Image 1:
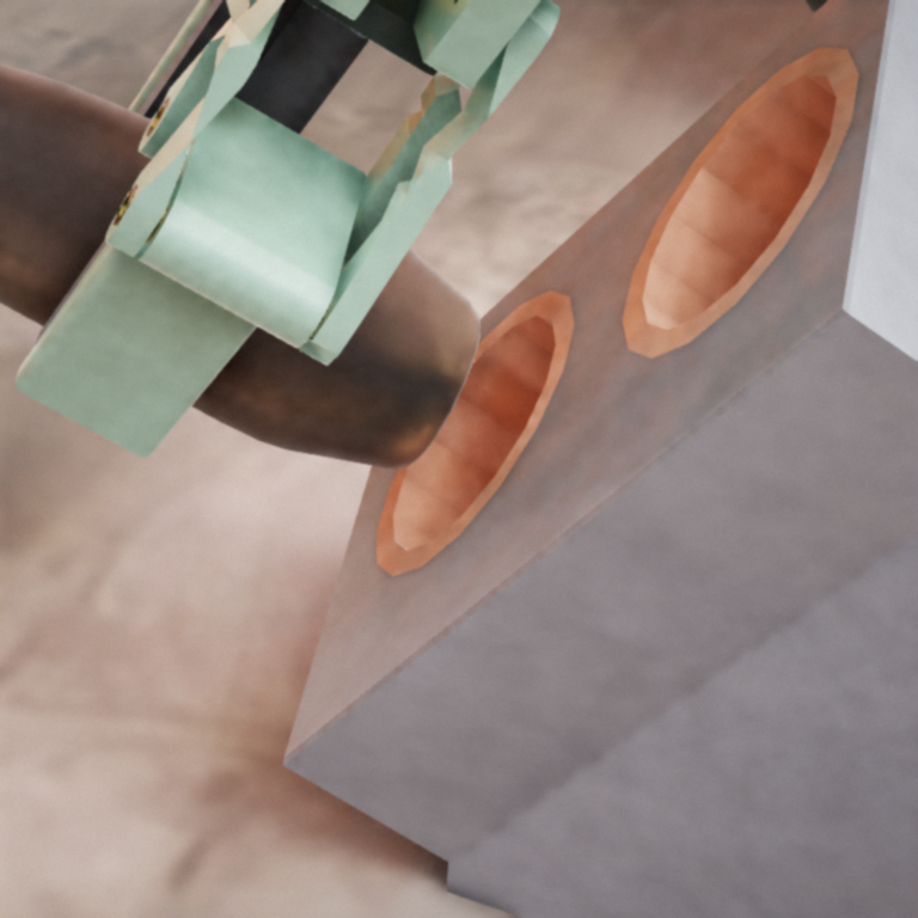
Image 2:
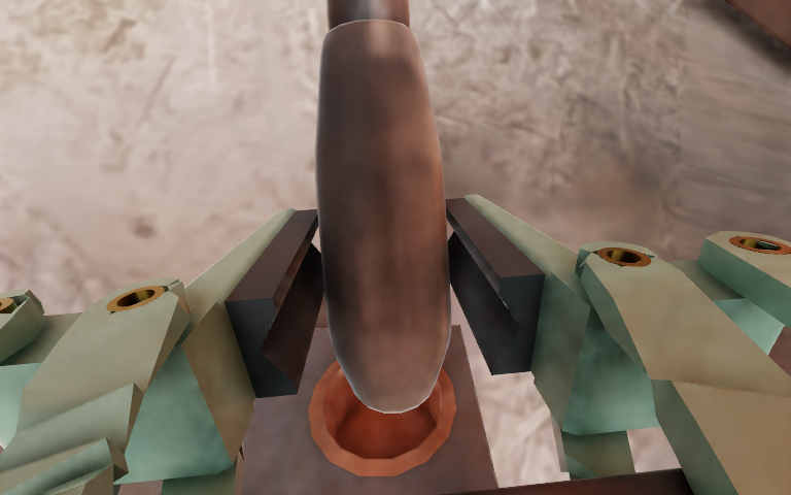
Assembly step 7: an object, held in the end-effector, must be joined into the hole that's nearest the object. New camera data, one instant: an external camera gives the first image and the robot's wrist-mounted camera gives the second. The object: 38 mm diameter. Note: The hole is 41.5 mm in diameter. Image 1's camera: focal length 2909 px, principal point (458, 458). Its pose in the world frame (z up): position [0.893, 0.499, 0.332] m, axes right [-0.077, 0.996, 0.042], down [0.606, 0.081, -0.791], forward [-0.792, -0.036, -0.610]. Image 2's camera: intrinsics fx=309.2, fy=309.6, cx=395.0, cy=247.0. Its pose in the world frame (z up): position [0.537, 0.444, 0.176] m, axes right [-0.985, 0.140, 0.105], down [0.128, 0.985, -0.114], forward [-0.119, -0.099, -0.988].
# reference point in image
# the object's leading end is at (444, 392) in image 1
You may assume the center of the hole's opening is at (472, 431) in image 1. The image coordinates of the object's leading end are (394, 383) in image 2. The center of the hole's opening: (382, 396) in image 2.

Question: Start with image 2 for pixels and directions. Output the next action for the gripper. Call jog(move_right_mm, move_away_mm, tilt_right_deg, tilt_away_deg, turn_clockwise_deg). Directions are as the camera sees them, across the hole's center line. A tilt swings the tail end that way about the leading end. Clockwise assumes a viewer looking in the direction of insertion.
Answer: jog(-4.5, 0.2, -1, -9, 0)
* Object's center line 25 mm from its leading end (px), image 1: (300, 322)
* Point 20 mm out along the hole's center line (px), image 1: (367, 364)
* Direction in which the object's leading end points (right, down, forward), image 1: [0.88, 0.43, 0.20]
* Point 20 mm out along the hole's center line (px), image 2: (378, 355)
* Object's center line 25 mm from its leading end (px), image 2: (389, 320)
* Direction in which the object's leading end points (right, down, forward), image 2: [0.06, 0.94, 0.33]
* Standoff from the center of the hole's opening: 6 mm
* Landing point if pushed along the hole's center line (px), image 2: (395, 394)
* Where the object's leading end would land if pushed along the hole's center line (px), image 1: (476, 412)
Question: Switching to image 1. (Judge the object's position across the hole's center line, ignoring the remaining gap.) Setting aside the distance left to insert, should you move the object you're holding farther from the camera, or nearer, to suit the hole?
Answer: Nearer
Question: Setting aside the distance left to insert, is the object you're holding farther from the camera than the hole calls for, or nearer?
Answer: Farther
